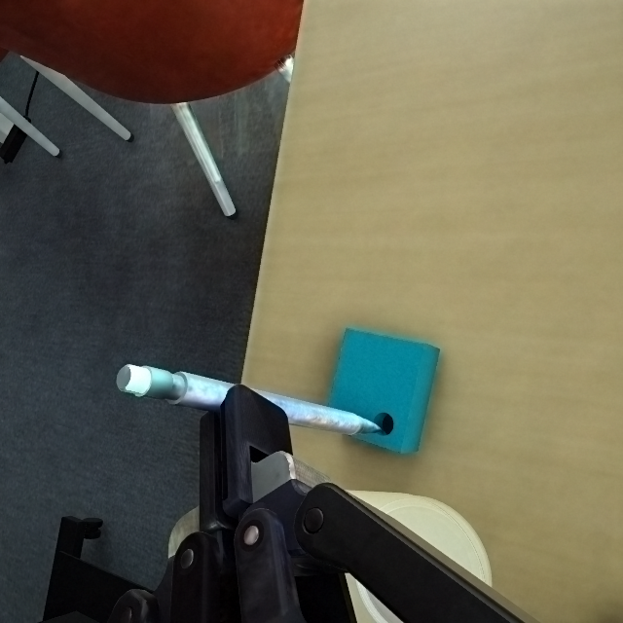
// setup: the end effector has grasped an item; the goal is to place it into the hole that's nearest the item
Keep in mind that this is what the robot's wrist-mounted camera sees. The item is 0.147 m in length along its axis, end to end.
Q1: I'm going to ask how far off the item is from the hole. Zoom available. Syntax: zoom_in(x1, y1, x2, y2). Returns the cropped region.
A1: zoom_in(310, 390, 410, 490)
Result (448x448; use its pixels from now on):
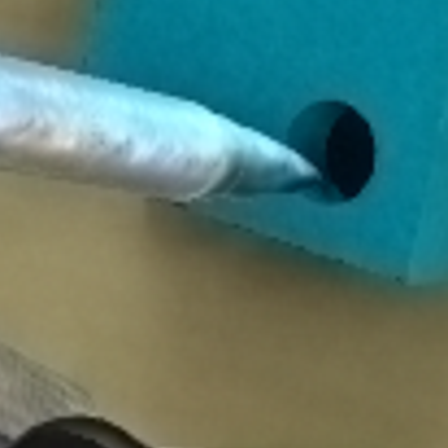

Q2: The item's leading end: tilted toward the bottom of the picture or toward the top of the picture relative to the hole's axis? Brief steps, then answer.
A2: Leading end at [320, 179]
50 mm back along its center line: [81, 123]
If it were straight, that would be at [78, 175]
The difference has a component of 52.3 px toward the top of the picture
At about 12.08 px/mm, that's 52.3 / 12.08 = 4.3 mm
Its tail end leans asin(4.3 / 50) = 5° that way, so its leading end points toward the bottom of the picture
Answer: down

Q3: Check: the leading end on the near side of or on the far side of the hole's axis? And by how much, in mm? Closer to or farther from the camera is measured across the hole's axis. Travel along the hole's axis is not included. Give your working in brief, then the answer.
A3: Leading end at [320, 179], hole at [329, 152]
Gap along the axis ≈ 1.4 mm
Pushed straight in, it lands at [326, 179]
Its miss has a component of 3.1 px to the far side
Scale that way ≈ 8.93 px/mm
Offset = 3.1 / 8.93 = 0.3 mm
Answer: 0.3 mm to the far side
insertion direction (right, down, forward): [0.52, 0.19, 0.83]
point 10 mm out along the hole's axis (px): [288, 150]
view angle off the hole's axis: 24°
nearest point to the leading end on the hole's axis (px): [323, 152]
